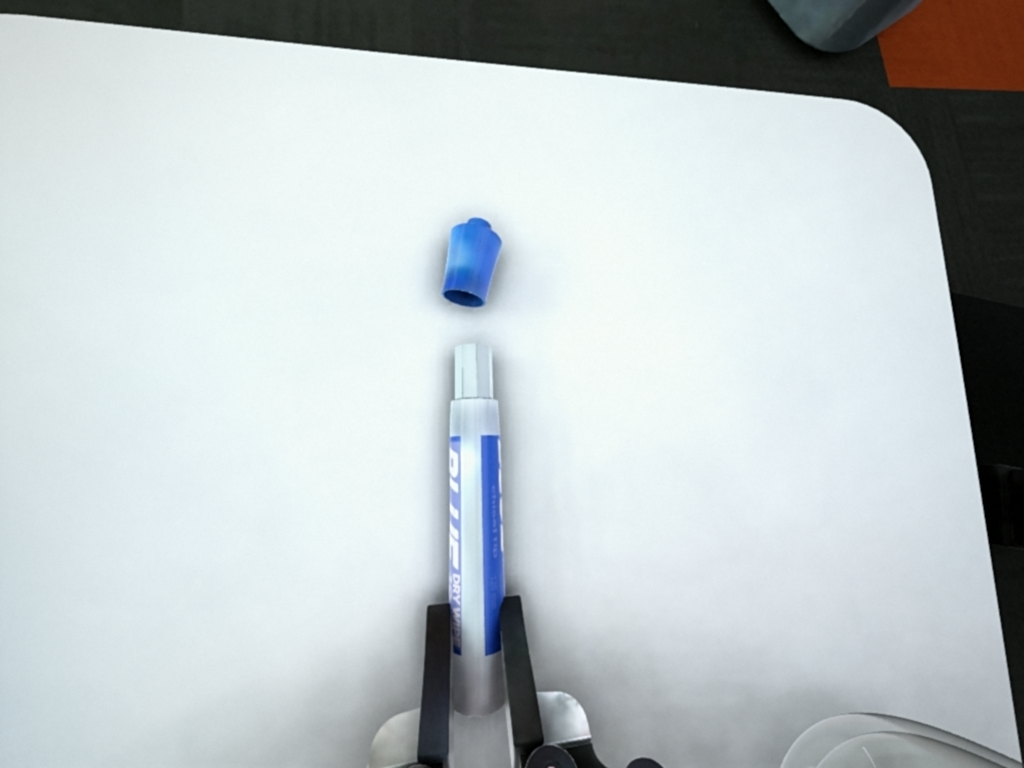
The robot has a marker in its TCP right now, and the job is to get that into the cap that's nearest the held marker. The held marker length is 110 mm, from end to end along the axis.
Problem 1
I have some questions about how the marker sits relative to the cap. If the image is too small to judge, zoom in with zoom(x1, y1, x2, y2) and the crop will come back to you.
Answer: zoom(350, 190, 600, 440)
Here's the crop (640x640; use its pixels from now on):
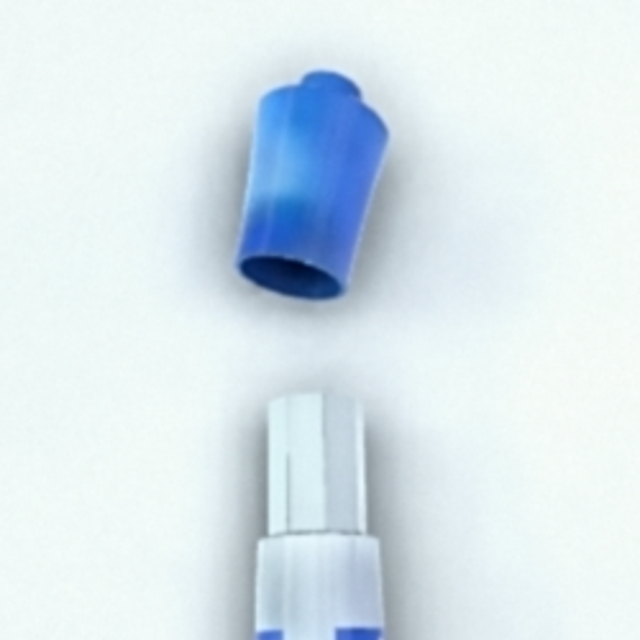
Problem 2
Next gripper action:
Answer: Tilt the marker's tail end 12° left, pivoting on its leading end. Move the marker 6.9 mm left and 1.7 mm toward the camera. Then guide it straight in.
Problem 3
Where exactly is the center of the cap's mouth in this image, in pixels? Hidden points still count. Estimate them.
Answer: [290, 278]
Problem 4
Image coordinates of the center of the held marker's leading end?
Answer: [316, 404]
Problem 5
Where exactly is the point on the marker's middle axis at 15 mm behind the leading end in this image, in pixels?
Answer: [317, 513]
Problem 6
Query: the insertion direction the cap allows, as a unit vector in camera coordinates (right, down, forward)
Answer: [0.18, -0.97, 0.17]
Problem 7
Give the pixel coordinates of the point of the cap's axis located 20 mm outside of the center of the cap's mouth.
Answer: [260, 417]
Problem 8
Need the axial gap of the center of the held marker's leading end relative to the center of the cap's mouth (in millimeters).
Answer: 16.3
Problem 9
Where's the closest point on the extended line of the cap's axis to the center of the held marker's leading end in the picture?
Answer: [266, 390]
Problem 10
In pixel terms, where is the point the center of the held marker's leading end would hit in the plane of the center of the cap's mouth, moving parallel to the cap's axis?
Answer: [339, 294]
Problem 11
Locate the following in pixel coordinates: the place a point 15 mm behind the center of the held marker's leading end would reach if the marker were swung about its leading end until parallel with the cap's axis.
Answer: [294, 511]
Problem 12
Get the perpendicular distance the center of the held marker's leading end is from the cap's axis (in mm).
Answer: 7.2
